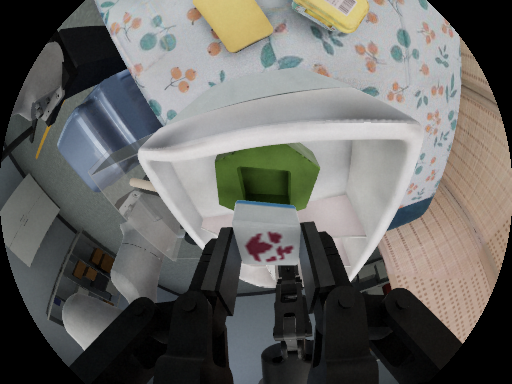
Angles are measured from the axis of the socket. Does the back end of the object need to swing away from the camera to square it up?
Yes
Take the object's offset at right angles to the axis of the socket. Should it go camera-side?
Yes.
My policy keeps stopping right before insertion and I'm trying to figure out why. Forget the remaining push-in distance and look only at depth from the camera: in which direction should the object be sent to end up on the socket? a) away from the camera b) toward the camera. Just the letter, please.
b
